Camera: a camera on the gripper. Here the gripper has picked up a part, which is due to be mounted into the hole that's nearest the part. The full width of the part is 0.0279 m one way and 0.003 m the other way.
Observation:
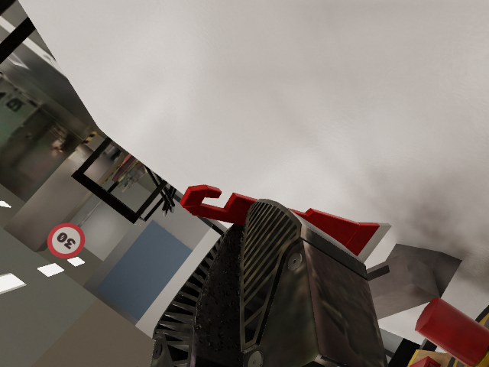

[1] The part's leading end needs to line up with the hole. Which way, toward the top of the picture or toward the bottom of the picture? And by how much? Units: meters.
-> down, 0.020 m

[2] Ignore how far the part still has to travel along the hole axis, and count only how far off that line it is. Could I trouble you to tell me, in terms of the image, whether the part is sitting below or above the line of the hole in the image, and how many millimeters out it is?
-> Above, 20 mm

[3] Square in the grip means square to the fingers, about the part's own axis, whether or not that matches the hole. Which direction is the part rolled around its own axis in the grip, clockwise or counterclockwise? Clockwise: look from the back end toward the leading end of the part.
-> counterclockwise

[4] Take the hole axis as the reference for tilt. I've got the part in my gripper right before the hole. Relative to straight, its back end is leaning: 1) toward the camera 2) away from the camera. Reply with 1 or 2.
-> 1

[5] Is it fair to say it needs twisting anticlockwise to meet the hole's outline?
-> No

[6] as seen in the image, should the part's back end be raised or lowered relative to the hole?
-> it should be raised.

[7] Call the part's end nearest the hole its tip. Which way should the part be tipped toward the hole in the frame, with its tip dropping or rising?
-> dropping
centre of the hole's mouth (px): (367, 277)
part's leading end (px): (375, 243)
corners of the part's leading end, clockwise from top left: (388, 222), (392, 225), (363, 263), (360, 260)
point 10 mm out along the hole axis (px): (356, 272)
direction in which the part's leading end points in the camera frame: [0.70, 0.22, 0.68]
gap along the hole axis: 0.003 m
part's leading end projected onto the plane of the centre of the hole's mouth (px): (378, 245)
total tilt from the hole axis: 18°
